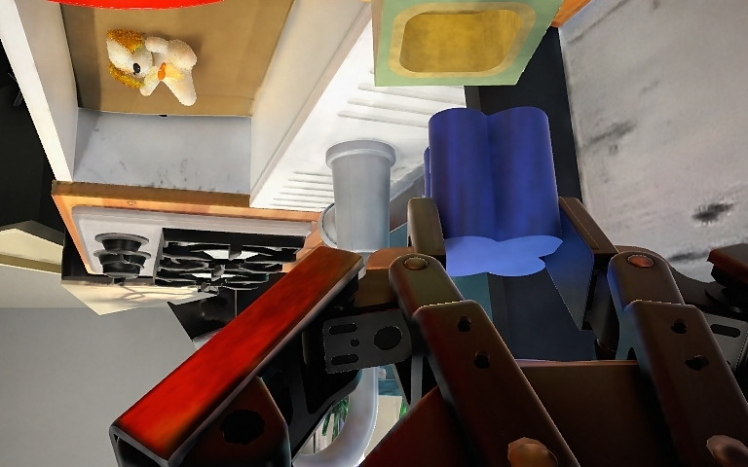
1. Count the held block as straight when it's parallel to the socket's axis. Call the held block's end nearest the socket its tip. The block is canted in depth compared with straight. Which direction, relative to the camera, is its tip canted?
Away from the camera

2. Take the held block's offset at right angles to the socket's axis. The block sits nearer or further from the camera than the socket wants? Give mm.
Nearer, 1.9 mm.

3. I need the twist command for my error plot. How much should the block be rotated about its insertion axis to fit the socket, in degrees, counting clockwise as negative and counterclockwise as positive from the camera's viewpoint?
-3°

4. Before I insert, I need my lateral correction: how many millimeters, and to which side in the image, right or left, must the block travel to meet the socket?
5.4 mm, left
